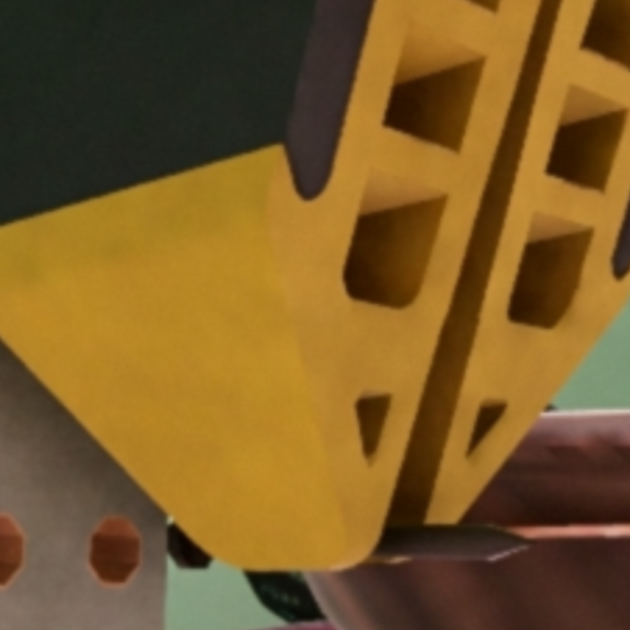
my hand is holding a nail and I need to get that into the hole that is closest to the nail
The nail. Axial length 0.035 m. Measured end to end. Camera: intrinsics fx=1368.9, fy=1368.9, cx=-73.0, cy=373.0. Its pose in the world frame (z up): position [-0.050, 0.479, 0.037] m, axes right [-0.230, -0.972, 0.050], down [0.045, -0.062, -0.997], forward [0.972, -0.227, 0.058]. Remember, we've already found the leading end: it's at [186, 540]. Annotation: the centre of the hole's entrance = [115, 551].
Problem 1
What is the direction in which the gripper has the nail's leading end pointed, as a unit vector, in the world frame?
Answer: [0.90, 0.43, -0.08]
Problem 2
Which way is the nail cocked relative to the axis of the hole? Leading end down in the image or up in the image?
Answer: Down
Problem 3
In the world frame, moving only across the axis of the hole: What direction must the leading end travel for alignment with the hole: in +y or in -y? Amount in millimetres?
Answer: 2 mm +y
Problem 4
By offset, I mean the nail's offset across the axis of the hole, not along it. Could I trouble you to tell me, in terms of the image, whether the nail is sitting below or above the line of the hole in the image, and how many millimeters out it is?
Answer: Above, 2 mm
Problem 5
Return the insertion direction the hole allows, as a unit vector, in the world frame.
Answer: [0.94, 0.35, 0.00]
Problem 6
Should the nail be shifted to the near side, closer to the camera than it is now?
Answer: Yes
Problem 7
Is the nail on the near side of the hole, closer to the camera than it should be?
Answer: No
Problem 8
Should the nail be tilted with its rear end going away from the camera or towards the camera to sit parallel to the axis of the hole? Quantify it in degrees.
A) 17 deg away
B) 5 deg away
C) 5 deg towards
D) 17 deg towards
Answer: C
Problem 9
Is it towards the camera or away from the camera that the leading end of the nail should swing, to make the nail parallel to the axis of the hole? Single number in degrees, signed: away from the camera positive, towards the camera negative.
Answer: 5
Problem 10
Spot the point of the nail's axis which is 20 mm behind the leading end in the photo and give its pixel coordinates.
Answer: [367, 541]
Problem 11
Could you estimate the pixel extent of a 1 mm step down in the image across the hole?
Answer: 10.1
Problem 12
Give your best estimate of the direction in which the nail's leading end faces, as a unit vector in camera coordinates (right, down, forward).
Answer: [-0.63, 0.09, 0.77]
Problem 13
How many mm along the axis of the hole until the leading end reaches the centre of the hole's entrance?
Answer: 7 mm
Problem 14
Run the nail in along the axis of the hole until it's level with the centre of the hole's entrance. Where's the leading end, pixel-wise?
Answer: [135, 534]
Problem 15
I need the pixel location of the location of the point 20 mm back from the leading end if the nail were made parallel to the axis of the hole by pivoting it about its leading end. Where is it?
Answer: [354, 559]
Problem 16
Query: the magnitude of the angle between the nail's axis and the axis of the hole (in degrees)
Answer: 7
